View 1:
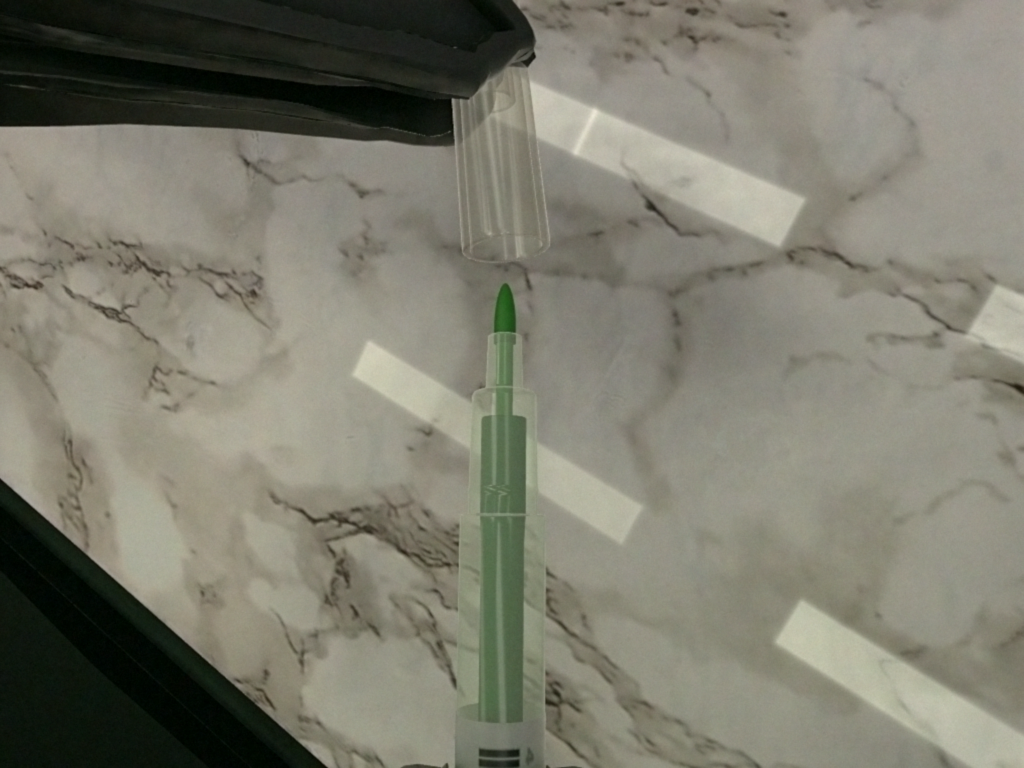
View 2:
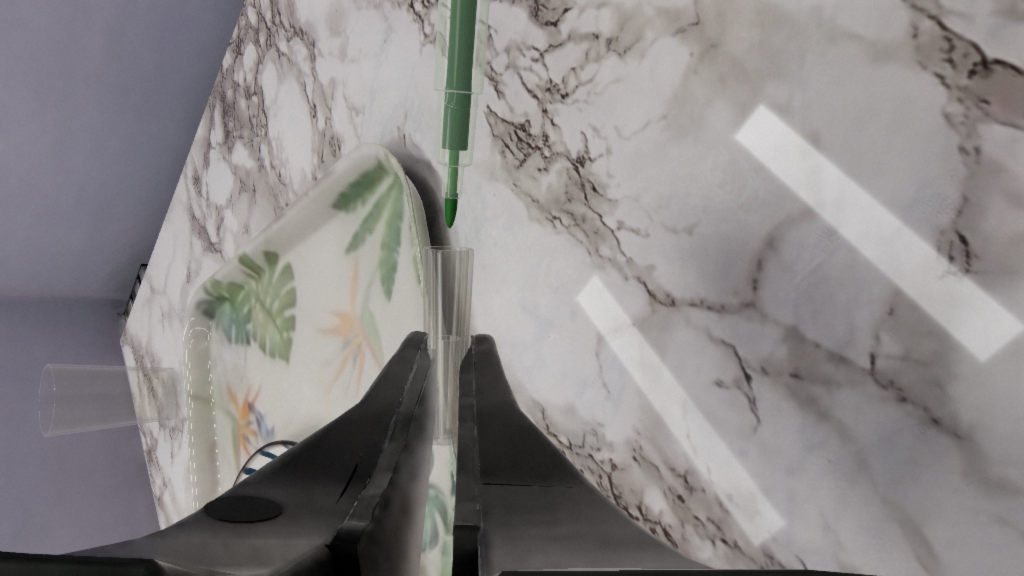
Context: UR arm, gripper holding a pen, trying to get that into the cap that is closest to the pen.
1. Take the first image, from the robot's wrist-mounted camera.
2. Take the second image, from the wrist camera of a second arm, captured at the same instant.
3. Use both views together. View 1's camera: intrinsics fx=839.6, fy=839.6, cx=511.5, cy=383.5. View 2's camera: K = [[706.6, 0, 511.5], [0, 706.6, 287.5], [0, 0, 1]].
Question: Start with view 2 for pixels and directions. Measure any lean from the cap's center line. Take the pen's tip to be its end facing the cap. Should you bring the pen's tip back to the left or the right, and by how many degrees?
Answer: The right, 2.2°
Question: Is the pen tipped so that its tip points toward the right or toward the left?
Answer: Its tip points toward the left.
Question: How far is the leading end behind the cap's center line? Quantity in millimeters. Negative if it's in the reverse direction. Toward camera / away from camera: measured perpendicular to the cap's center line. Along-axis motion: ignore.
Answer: -1
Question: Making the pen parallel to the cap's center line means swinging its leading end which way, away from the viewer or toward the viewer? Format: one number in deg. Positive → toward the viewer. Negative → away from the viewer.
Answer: 5.8
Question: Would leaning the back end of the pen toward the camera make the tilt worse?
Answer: Yes
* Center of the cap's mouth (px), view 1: (506, 248)
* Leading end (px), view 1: (505, 282)
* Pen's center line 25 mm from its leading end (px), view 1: (503, 496)
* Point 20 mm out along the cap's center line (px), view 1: (523, 415)
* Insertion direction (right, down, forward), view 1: [-0.10, -0.98, 0.16]
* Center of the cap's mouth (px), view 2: (448, 248)
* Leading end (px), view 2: (449, 228)
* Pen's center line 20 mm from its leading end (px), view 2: (456, 128)
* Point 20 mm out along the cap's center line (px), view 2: (451, 149)
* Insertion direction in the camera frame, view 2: [-0.04, 0.99, 0.14]
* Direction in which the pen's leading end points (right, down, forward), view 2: [-0.09, 0.97, 0.23]
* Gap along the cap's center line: 4 mm
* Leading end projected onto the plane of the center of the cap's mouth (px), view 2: (448, 248)
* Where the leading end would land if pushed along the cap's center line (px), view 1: (502, 249)
